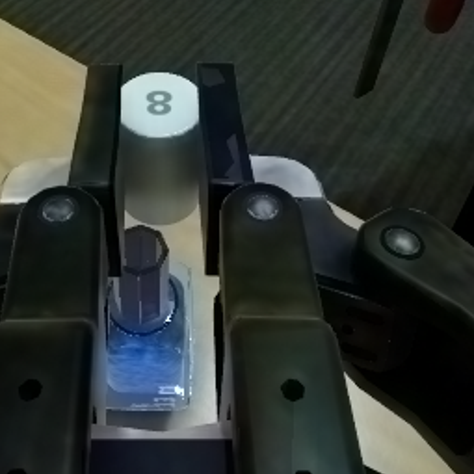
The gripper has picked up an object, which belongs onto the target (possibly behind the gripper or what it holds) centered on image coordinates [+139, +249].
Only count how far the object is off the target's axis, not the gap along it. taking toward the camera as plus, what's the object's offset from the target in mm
-2.2 mm
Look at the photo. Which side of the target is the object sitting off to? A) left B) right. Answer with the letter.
B
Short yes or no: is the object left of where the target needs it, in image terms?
No
